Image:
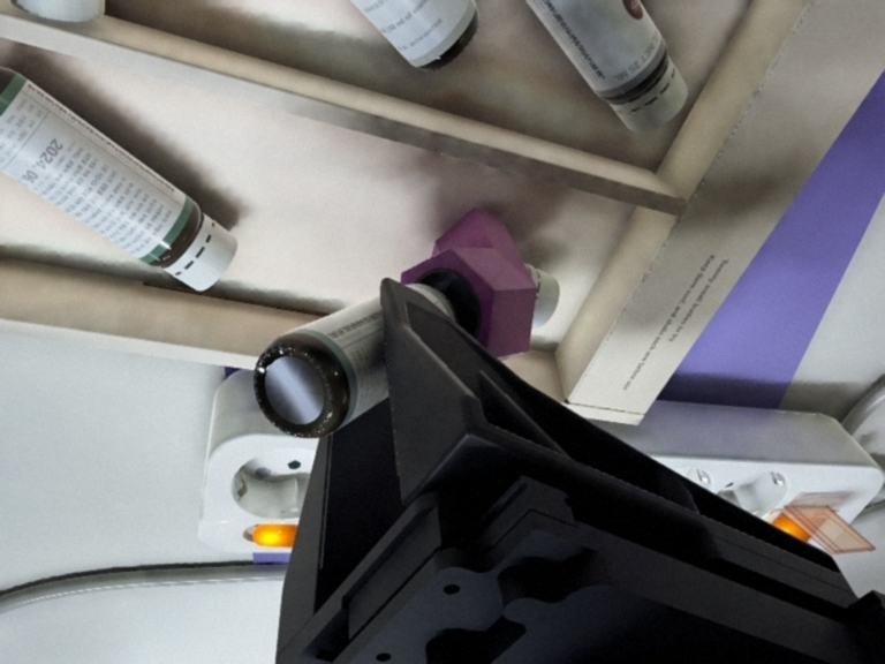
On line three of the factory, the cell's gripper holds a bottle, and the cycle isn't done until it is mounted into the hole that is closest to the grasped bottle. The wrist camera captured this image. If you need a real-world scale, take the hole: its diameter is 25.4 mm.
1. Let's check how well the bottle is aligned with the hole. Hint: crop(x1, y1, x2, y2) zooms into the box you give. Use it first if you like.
crop(90, 160, 570, 640)
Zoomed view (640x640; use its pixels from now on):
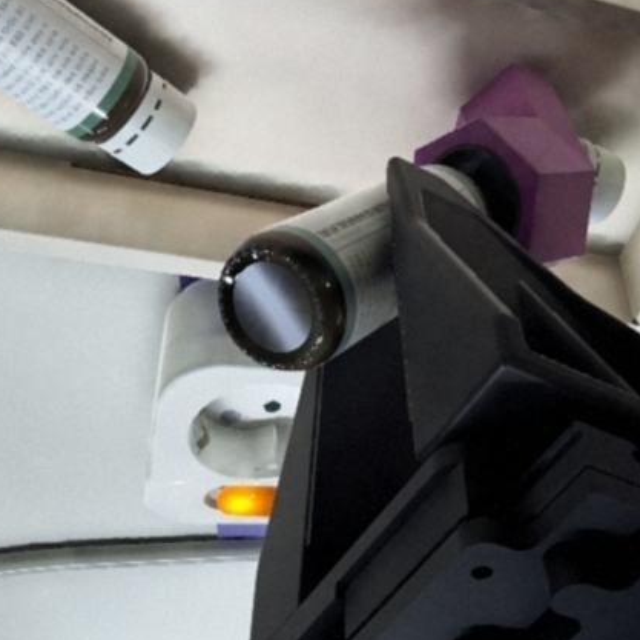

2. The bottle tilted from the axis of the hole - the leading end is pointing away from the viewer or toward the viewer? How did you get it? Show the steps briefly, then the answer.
Leading end at (457, 210)
50 mm back along its center line: (336, 273)
If it were straight, that would be at (293, 226)
The difference has a component of 32.6 px toward the viewer
At about 3.99 px/mm, that's 32.6 / 3.99 = 8.2 mm
Its back end leans asin(8.2 / 50) = 9° that way, so its leading end points away from the viewer
=> away

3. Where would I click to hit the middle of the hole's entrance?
(468, 205)

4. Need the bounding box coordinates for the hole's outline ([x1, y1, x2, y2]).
[424, 149, 516, 262]

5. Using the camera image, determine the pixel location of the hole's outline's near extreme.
(516, 201)

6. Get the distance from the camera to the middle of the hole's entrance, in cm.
22.0 cm

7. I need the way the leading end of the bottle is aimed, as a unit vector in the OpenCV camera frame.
[0.42, -0.24, 0.88]

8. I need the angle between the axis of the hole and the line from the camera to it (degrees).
36

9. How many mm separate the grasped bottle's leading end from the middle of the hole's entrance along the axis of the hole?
3.9 mm

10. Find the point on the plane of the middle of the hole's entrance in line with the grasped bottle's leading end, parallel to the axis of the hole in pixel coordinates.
(467, 208)
